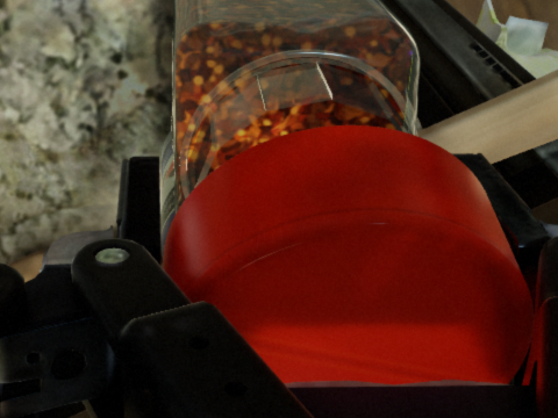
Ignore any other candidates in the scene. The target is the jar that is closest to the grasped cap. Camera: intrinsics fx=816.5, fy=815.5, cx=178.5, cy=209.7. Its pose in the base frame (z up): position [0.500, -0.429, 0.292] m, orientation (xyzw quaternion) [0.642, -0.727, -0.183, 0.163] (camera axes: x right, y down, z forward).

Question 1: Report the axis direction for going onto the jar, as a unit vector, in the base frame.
[0.00, 0.00, -1.00]

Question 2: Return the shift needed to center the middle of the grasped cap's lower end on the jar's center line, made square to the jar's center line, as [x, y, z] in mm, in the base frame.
[-5.4, -1.4, 0.0]

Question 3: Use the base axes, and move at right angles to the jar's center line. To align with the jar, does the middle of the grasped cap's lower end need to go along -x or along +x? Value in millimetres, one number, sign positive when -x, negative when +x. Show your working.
Move right ≈ 0.3 mm, along [0.21, -0.98, 0.00]
Move farther from the camera ≈ 5.6 mm, along [-0.98, -0.21, 0.00]
x: 0.3 × 0.21 + 5.6 × -0.98 = -5.4 mm
So: 5.4

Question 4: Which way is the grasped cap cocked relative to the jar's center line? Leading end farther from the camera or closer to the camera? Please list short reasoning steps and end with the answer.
If it were straight, the grasped cap would be seen about 33° from end-on
It's seen about 45° from end-on
Its tail end leans 45 - 33 = 12° farther from the camera, so its leading end points closer to the camera
So: Closer

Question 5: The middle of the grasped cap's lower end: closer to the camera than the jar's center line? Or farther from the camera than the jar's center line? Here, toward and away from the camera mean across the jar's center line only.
Closer

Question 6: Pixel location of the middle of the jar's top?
(312, 208)

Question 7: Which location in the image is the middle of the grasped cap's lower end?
(325, 260)

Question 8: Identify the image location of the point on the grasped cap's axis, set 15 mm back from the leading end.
(339, 325)

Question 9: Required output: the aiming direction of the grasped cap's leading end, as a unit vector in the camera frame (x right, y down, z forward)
[-0.01, -0.65, 0.76]

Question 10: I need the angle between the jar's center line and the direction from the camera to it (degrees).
30

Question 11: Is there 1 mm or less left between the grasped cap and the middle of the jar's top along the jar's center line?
No

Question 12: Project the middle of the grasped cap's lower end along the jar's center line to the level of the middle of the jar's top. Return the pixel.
(303, 186)

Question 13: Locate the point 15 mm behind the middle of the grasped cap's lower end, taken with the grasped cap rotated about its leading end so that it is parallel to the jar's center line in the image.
(341, 310)
